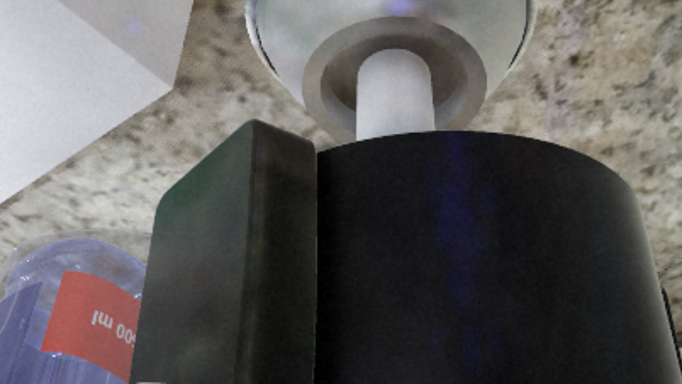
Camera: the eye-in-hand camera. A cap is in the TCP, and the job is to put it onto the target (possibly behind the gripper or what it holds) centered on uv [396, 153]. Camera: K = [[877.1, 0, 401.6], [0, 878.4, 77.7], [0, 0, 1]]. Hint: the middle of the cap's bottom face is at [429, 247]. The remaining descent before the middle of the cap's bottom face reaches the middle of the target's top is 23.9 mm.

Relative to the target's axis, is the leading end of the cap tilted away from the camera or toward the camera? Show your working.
Leading end at [429, 247]
10 mm back along its center line: [435, 326]
If it were straight, that would be at [434, 318]
The difference has a component of 8.6 px away from the camera
At about 4.81 px/mm, that's 8.6 / 4.81 = 1.8 mm
Its tail end leans asin(1.8 / 10) = 10° that way, so its leading end points toward the camera
Answer: Toward
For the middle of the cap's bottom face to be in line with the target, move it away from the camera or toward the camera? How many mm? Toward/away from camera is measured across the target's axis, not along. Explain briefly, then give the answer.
Leading end at [429, 247], target at [396, 153]
Gap along the axis ≈ 23.9 mm
Pushed straight on, it lands at [420, 110]
Its miss has a component of 41.3 px toward the camera
Scale that way ≈ 4.79 px/mm
Offset = 41.3 / 4.79 = 8.6 mm
Answer: Away, 8.6 mm
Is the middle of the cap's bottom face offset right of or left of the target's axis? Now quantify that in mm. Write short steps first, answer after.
Leading end at [429, 247], target at [396, 153]
Gap along the axis ≈ 23.9 mm
Pushed straight on, it lands at [420, 110]
Its miss has a component of 25.9 px right
Scale that way ≈ 6.84 px/mm
Offset = 25.9 / 6.84 = 3.8 mm
Answer: Right, 3.8 mm
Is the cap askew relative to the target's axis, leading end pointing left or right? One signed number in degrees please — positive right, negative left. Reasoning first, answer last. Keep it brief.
Leading end at [429, 247]
10 mm back along its center line: [435, 326]
If it were straight, that would be at [434, 318]
The difference has a component of 0.8 px right
At about 8.7 px/mm, that's 0.8 / 8.7 = 0.1 mm
Its tail end leans asin(0.1 / 10) = 1° that way, so its leading end points left
Answer: -1
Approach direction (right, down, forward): [-0.03, -0.67, 0.74]
